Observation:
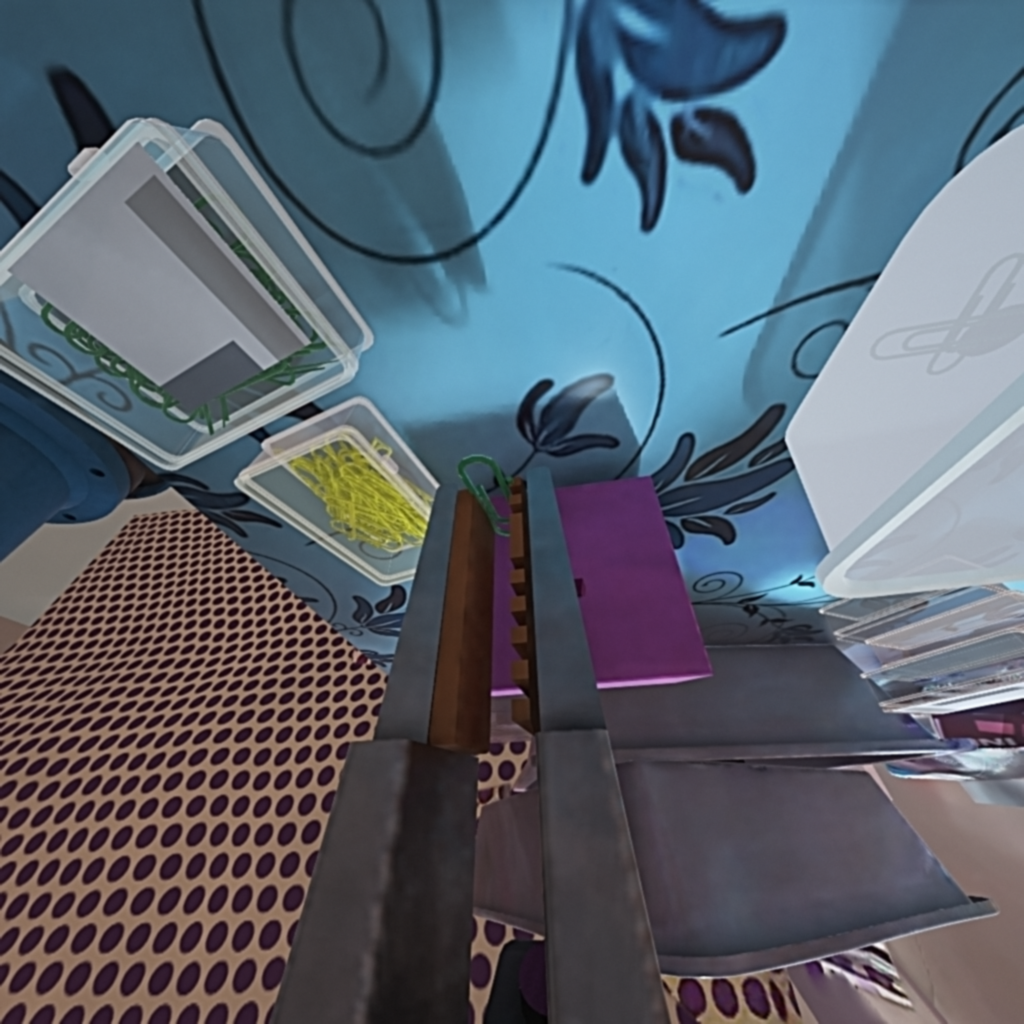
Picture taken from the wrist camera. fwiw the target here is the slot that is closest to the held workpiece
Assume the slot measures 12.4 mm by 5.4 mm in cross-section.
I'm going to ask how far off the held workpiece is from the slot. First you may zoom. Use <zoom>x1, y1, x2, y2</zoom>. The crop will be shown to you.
<zoom>480, 420, 690, 630</zoom>
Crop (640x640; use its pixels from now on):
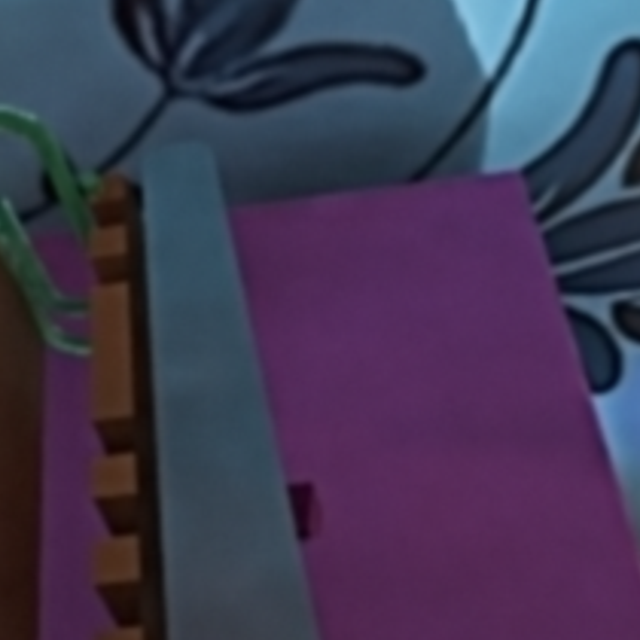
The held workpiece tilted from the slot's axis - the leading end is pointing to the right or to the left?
Right
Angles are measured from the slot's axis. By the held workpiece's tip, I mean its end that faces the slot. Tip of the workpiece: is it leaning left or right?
Right.
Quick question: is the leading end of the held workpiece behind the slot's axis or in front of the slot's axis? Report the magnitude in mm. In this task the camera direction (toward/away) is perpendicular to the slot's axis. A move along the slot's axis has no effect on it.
Behind, 5 mm
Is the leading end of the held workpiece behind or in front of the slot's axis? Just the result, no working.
Behind
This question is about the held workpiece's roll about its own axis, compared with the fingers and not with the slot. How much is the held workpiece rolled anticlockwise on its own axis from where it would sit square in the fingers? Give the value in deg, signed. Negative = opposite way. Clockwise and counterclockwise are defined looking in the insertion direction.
-1
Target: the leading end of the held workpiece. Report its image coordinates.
(108, 348)
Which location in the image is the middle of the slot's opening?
(258, 514)
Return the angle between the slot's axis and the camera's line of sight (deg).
16°
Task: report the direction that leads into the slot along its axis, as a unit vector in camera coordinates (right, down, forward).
[0.16, 0.48, 0.86]
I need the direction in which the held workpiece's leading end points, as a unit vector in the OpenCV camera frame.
[0.21, 0.46, 0.86]
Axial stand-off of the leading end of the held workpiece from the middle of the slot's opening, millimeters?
32 mm
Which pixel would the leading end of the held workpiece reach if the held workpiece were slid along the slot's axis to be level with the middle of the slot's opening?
(156, 484)
